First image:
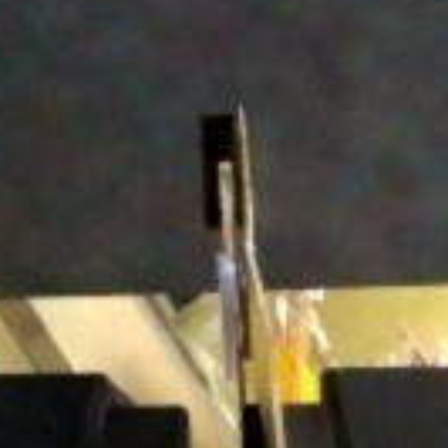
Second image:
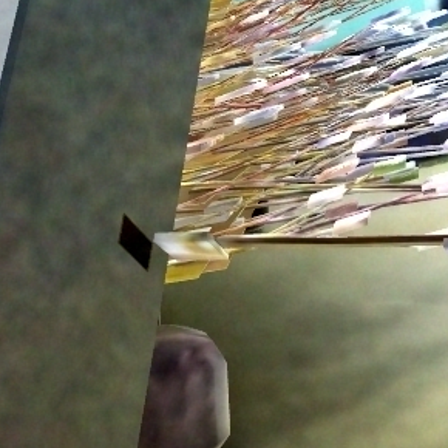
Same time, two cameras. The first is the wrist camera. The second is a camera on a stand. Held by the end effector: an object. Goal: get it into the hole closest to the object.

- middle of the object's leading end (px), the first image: x=227, y=203
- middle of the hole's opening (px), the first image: x=222, y=173
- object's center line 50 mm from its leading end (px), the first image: x=239, y=358
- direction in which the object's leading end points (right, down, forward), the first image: [-0.04, -0.37, 0.93]
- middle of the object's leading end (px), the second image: x=165, y=246
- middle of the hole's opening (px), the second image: x=136, y=242
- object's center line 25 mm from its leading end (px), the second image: x=382, y=245
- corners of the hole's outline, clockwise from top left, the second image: x=124, y=214, x=151, y=243, x=147, y=270, x=119, y=243
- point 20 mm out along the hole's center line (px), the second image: x=313, y=245
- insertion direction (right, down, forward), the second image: [-0.99, 0.01, 0.12]
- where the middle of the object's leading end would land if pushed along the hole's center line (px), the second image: x=142, y=246
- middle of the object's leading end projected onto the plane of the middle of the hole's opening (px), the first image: x=226, y=195
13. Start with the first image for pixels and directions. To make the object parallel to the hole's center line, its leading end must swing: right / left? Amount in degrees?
0°
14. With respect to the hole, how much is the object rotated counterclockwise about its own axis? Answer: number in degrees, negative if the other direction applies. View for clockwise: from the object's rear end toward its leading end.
2
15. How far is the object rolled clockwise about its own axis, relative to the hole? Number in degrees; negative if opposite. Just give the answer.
-2
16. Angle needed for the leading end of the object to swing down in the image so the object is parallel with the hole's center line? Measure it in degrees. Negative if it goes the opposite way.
-4
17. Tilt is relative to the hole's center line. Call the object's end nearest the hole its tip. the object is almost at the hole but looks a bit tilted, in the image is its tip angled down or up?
its tip is angled down.
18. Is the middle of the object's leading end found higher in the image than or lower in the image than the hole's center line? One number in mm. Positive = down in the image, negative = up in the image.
2.0
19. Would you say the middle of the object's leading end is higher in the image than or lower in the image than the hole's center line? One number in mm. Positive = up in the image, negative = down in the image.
-2.0
